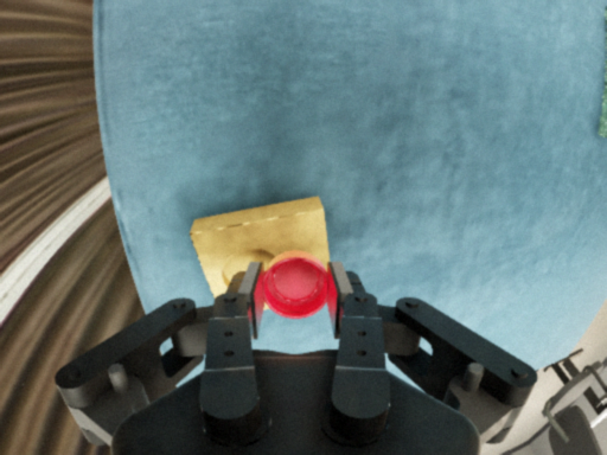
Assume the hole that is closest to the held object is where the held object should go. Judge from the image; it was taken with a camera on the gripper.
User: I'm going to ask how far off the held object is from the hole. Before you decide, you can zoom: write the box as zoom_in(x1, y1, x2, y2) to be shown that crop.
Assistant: zoom_in(210, 150, 450, 390)
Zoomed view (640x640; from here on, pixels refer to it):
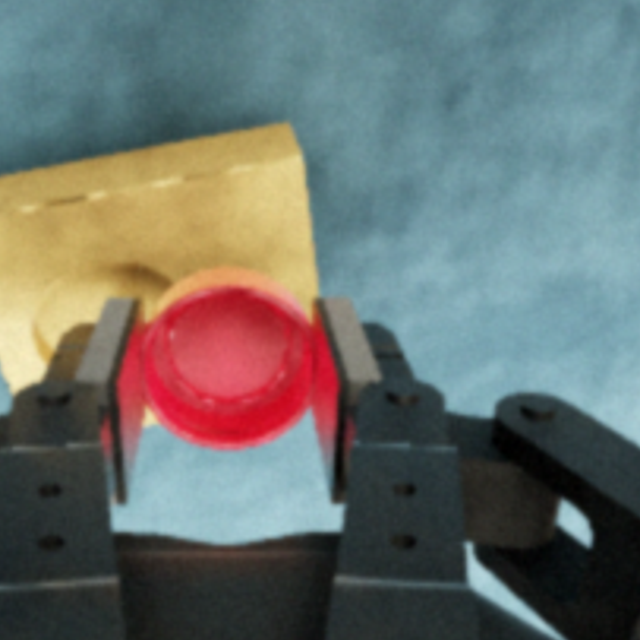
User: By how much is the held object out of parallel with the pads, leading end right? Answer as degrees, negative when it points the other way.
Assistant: -1
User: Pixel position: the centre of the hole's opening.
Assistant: (113, 331)
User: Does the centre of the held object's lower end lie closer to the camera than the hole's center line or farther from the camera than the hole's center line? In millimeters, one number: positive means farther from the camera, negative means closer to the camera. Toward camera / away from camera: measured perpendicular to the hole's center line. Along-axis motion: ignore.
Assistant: -10
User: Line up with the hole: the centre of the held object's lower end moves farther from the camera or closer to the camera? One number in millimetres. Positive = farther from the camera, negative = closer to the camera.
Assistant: 10
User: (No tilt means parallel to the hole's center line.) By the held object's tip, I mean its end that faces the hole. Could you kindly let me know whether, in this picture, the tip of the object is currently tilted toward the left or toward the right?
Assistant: The tip is tilted toward the right.
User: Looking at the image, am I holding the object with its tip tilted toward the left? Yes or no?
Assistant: No
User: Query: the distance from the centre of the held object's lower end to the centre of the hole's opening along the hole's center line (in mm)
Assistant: 19 mm
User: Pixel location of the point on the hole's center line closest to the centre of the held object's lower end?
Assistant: (113, 390)
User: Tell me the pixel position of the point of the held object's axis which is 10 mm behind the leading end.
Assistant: (229, 367)
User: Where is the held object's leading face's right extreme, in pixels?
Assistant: (311, 339)
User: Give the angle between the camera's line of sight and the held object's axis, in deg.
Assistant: 25°
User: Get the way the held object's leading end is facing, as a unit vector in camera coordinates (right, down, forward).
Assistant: [-0.04, -0.27, 0.96]
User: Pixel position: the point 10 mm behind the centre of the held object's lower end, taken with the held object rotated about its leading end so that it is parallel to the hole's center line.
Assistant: (233, 377)
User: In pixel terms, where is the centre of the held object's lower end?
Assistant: (228, 343)
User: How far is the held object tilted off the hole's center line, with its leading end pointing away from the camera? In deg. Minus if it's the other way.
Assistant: 13
